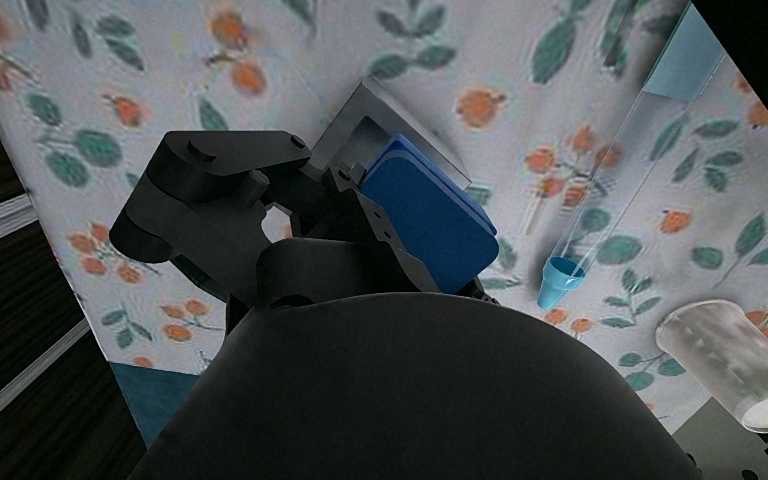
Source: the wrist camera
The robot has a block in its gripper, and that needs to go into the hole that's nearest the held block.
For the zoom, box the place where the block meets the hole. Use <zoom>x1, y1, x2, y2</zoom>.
<zoom>290, 20, 620, 350</zoom>
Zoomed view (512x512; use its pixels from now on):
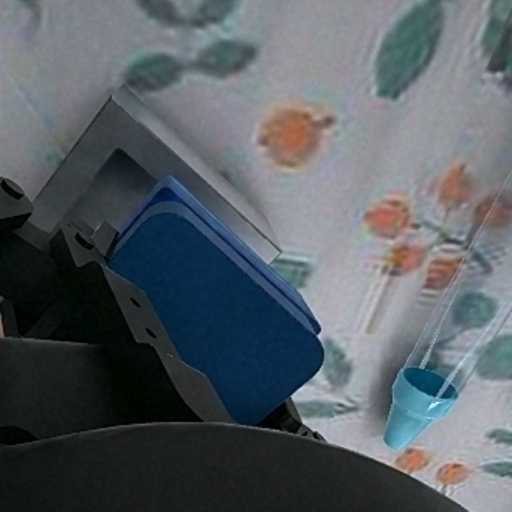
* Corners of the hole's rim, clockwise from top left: [117, 145], [240, 254], [140, 352], [24, 265]
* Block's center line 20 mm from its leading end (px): [175, 323]
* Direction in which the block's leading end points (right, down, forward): [0.06, -0.41, 0.91]
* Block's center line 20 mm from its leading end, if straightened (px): [175, 329]
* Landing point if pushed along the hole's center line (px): [176, 260]
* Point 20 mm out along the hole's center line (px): [126, 278]
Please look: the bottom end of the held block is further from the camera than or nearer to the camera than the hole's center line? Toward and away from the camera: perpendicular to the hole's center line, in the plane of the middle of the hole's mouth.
Nearer
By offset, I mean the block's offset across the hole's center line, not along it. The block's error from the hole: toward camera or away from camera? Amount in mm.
Toward camera, 2.1 mm.
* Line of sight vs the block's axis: 20°
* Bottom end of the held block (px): [175, 302]
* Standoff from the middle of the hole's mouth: 39.7 mm
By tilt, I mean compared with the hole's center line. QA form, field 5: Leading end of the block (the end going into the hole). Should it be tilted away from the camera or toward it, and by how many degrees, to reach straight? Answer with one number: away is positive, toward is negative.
-6°
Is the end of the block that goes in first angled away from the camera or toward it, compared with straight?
away
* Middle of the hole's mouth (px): [130, 259]
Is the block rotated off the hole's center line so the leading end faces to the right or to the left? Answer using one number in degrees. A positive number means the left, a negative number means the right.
-1
